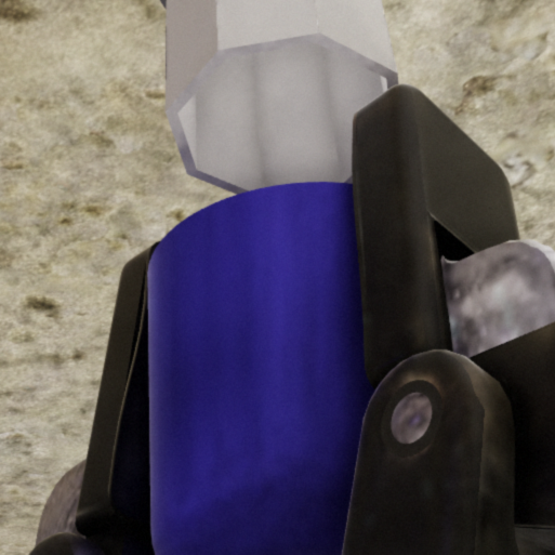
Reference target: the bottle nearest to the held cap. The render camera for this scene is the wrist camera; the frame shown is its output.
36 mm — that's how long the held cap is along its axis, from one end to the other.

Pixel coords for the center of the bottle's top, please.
(288, 126)
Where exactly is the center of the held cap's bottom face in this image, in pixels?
(299, 272)
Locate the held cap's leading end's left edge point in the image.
(149, 288)
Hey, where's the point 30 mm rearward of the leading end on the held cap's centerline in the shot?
(327, 526)
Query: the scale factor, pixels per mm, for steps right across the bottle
8.0
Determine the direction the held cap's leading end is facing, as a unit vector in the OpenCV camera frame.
[-0.08, -0.77, 0.63]
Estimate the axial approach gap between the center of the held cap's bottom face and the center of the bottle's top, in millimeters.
16 mm
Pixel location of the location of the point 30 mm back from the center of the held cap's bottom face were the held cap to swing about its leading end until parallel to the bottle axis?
(325, 517)
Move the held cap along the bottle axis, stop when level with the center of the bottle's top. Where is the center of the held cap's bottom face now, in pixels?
(288, 175)
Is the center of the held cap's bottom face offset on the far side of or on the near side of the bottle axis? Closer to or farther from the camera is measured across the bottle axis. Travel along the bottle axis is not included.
far side
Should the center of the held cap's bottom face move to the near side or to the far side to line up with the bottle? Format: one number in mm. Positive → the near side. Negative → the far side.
+9
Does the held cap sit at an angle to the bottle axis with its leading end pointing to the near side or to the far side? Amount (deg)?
near side, 5 deg
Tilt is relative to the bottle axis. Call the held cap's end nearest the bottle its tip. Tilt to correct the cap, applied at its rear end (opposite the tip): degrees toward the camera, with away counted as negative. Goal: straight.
5°
